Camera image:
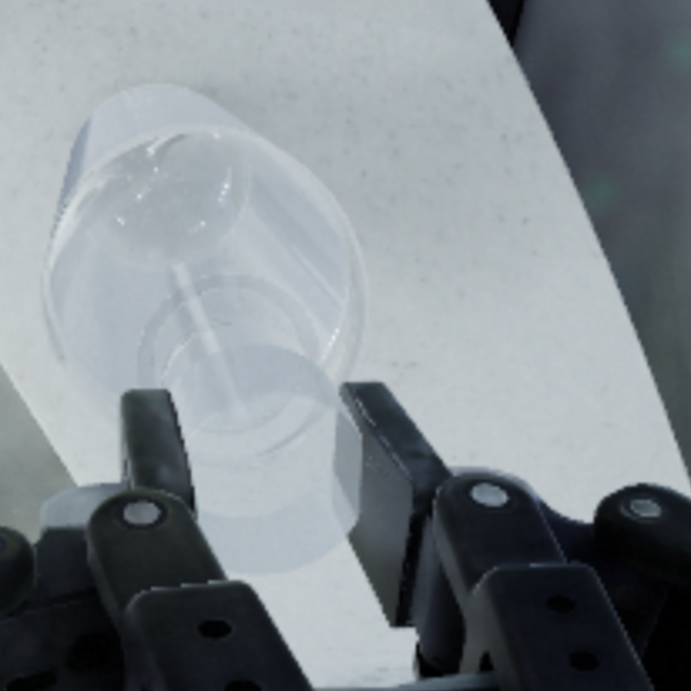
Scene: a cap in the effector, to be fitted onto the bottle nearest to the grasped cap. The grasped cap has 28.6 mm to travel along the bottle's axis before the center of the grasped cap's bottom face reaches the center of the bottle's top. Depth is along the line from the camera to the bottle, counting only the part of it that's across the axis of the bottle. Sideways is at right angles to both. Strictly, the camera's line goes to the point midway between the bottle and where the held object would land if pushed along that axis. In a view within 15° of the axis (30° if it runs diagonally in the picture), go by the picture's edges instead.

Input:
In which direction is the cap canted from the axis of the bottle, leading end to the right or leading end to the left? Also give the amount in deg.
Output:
0 degrees

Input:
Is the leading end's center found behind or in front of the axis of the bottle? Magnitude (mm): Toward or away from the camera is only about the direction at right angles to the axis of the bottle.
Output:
2 mm behind

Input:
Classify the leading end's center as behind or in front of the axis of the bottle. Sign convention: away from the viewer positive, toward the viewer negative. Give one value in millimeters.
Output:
2
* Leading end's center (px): (250, 433)
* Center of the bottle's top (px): (229, 367)
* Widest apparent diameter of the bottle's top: 186 px
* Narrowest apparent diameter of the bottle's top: 176 px
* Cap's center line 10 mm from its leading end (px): (261, 464)
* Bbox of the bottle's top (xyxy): [136, 275, 321, 454]
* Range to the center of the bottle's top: 20.2 cm
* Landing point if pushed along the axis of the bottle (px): (230, 377)
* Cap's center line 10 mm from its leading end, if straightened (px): (258, 457)
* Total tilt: 6 degrees
